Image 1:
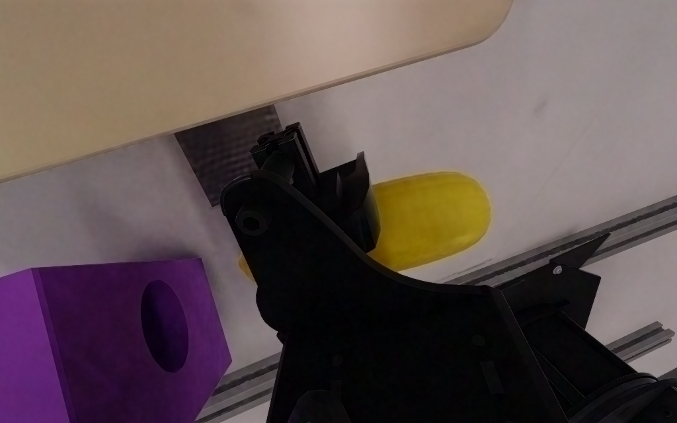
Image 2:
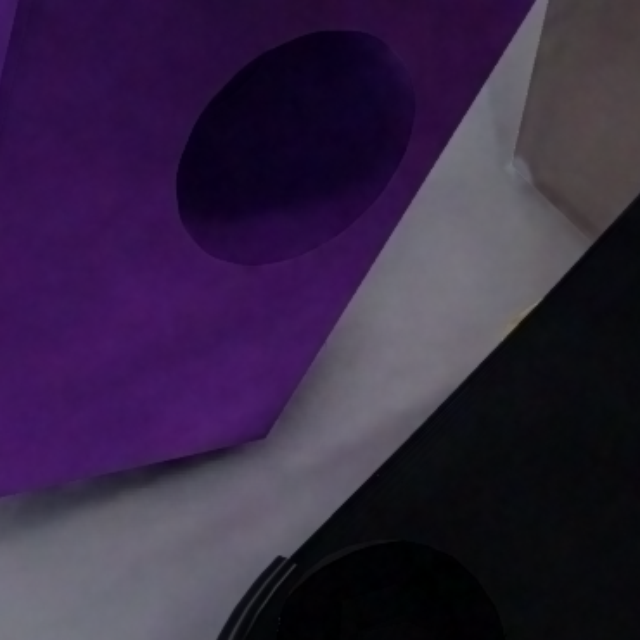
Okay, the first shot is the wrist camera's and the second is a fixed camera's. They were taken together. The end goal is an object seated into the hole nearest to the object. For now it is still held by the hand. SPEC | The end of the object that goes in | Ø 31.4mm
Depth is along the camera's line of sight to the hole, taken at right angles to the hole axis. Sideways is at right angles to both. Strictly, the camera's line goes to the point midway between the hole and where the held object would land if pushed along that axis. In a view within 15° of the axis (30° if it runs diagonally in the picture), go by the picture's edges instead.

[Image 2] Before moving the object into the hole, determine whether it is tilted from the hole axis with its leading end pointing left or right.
Left
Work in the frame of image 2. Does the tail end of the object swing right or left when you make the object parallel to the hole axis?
Left
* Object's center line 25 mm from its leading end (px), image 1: (298, 249)
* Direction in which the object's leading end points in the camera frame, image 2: [-0.67, -0.51, 0.53]
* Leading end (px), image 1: (239, 264)
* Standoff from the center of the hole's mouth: 31 mm
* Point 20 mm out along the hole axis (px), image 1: (220, 305)
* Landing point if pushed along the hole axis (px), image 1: (158, 292)
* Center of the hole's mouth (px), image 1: (167, 324)
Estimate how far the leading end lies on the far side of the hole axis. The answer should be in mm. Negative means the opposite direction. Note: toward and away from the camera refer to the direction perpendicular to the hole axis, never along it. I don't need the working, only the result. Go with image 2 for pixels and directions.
11
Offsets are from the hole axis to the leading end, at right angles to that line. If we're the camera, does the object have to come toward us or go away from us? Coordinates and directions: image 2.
toward us
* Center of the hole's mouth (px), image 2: (304, 161)
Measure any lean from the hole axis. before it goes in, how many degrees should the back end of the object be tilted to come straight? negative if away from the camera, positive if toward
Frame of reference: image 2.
-12.1°
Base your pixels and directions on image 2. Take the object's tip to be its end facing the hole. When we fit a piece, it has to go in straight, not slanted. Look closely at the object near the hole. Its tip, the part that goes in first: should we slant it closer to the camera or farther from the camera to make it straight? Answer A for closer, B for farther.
A
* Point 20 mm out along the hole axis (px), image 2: (395, 266)
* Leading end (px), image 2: (510, 327)
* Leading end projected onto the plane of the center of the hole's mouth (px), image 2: (370, 171)
